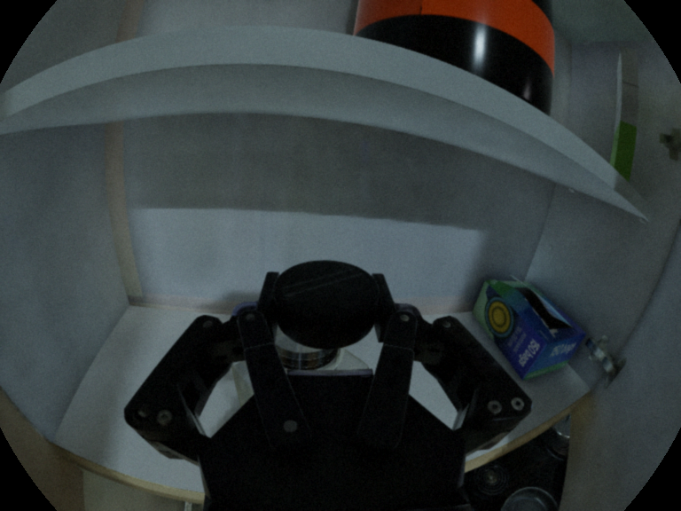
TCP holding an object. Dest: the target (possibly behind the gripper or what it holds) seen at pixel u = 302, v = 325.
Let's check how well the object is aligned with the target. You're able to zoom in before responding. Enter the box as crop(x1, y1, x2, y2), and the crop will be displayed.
crop(220, 230, 420, 430)
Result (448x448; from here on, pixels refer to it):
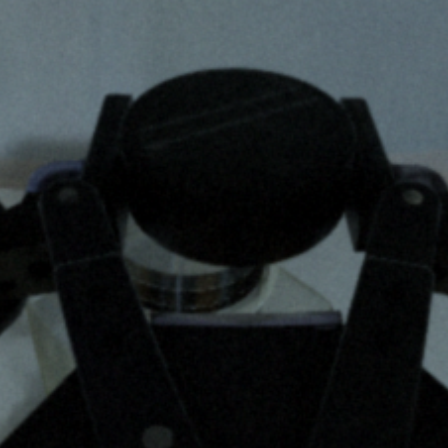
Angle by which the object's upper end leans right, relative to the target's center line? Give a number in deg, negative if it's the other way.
-5
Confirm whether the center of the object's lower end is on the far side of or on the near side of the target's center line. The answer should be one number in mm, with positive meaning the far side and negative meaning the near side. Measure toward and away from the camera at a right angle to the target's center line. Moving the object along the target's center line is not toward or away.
-4.8
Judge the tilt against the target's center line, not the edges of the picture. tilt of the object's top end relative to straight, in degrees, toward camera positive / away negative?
+3°
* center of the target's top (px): (183, 213)
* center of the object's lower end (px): (236, 187)
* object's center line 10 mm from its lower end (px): (237, 155)
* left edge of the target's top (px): (94, 202)
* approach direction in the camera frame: [-0.13, 0.90, 0.41]
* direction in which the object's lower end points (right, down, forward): [-0.05, 0.89, 0.46]
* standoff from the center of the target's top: 14.5 mm
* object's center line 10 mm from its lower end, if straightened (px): (240, 154)
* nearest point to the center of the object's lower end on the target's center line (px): (186, 170)
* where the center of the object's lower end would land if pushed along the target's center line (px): (230, 230)
